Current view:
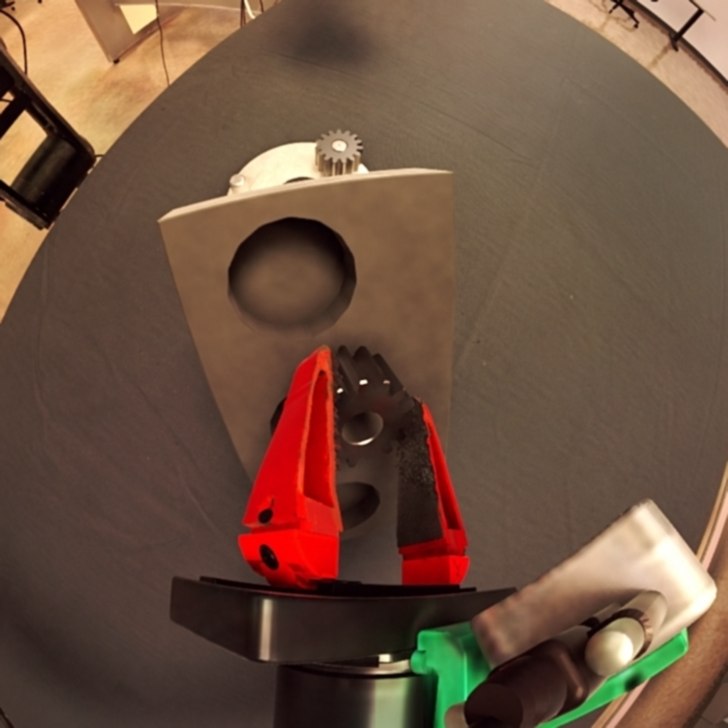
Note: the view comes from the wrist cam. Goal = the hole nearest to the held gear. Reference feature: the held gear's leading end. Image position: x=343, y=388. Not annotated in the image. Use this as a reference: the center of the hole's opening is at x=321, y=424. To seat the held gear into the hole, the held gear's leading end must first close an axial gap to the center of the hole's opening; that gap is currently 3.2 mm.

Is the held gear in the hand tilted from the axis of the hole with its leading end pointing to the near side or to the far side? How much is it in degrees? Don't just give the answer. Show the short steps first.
If it were straight, the held gear would be seen about 38° from end-on
It's seen about 40° from end-on
Its rear end leans 40 - 38 = 2° to the far side, so its leading end points to the near side
Answer: Near side, 2°
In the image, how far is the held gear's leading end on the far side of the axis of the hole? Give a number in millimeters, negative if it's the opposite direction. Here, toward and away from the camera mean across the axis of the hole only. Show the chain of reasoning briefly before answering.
Leading end at x=343, y=388, hole at x=321, y=424
Gap along the axis ≈ 3.2 mm
Pushed straight in, it lands at x=341, y=384
Its miss has a component of 29.5 px to the near side
Scale that way ≈ 1.78 px/mm
Offset = 29.5 / 1.78 = 16.6 mm
Answer: -16.6
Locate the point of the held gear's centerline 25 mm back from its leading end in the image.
x=362, y=428
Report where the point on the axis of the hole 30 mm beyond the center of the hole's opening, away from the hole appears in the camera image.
x=339, y=472
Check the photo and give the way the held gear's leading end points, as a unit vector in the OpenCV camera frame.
[-0.33, -0.52, 0.79]
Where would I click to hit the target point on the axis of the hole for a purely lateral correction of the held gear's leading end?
x=323, y=429
